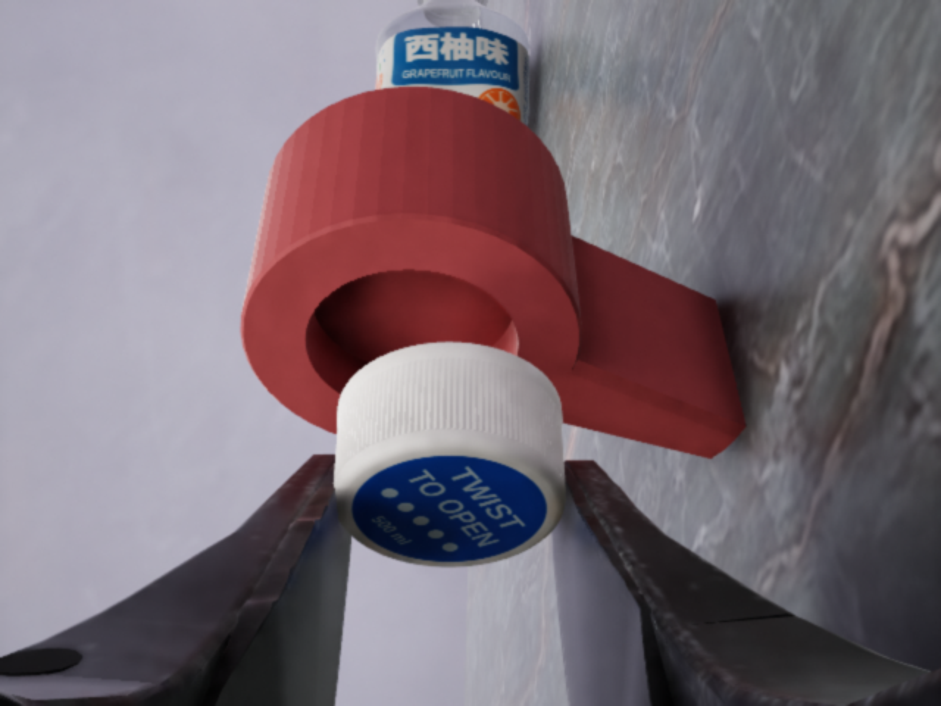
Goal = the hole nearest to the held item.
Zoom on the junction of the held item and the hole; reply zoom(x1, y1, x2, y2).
zoom(230, 50, 740, 560)
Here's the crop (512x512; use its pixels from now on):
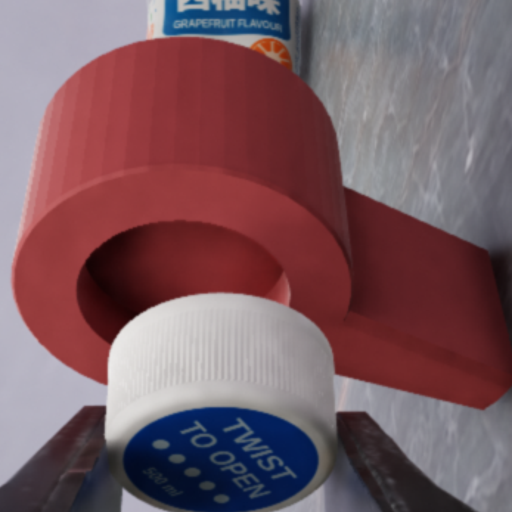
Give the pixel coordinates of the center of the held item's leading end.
[221, 366]
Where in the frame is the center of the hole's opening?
[183, 298]
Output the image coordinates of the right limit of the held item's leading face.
[332, 368]
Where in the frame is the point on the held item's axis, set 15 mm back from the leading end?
[221, 459]
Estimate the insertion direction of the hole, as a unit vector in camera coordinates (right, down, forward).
[-0.01, -0.74, 0.67]
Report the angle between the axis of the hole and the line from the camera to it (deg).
47.4°
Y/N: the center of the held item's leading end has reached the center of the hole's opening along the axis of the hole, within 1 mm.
no
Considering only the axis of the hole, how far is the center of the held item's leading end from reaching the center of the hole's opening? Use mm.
15 mm
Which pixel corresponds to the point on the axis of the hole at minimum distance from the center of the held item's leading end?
[180, 379]
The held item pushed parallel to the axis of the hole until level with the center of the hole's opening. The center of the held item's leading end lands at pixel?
[221, 285]
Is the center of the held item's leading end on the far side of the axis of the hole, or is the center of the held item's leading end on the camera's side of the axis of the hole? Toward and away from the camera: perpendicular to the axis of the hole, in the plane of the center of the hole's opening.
camera's side
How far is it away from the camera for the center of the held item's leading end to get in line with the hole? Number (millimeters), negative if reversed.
3
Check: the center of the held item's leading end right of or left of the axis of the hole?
right
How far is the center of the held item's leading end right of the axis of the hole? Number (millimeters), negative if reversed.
6
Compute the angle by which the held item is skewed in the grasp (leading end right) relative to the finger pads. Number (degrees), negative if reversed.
-0.3
